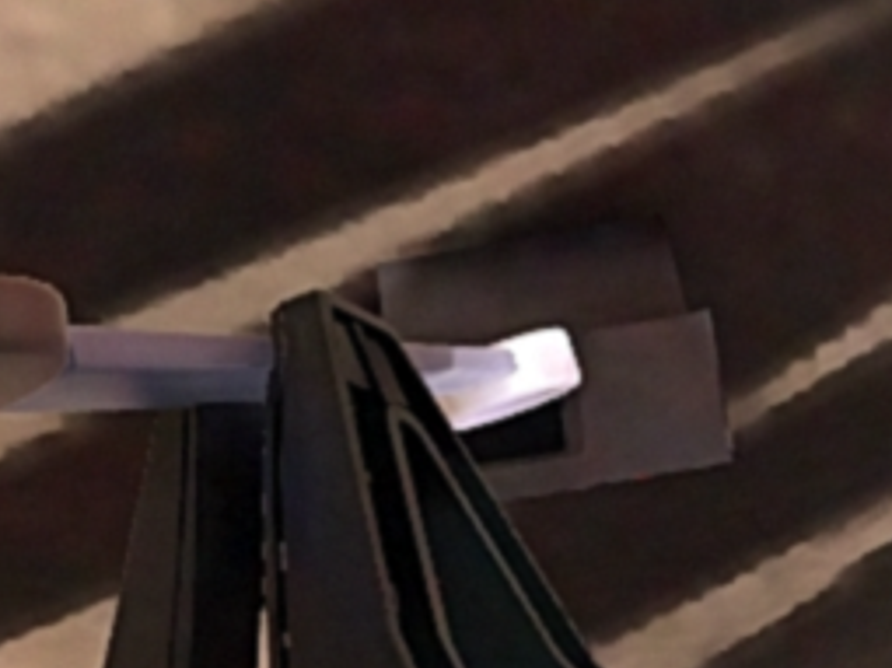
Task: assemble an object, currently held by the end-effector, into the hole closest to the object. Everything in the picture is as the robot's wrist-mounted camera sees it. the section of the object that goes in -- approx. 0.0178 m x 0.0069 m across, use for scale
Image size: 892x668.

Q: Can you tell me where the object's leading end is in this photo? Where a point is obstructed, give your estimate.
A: [530, 379]

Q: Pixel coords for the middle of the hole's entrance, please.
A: [495, 430]

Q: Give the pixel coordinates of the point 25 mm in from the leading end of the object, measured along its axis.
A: [454, 381]

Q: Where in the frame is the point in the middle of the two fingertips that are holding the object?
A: [271, 360]

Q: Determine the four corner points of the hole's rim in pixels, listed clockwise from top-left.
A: [419, 410], [560, 387], [571, 449], [429, 472]

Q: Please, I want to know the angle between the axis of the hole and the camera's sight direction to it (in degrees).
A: 2

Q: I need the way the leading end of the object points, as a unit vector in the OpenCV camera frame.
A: [0.38, 0.14, 0.91]

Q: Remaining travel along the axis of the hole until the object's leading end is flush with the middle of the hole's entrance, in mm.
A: Hard to tell from nearly end-on: about 1 to 23 mm. A side view would settle it.

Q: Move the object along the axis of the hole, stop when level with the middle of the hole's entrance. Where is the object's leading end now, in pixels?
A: [530, 385]

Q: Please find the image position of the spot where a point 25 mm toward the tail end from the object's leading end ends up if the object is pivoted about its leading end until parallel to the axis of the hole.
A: [531, 365]

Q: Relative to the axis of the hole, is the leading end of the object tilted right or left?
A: right

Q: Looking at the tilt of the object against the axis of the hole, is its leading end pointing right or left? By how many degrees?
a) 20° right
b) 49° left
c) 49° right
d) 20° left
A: a

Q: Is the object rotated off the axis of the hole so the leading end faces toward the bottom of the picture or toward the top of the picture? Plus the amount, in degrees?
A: 4° up

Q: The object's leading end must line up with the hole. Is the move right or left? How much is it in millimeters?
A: 4.7 mm left

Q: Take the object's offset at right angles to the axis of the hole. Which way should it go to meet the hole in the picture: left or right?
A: Left

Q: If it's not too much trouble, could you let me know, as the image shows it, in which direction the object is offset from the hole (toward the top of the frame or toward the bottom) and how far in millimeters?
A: Toward the top of the frame, 6.0 mm

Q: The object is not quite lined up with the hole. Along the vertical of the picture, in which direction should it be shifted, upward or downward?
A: Downward

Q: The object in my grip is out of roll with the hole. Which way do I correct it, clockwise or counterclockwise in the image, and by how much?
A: Clockwise, by 11°.

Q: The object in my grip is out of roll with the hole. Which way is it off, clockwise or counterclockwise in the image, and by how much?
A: Counterclockwise, by 11°.
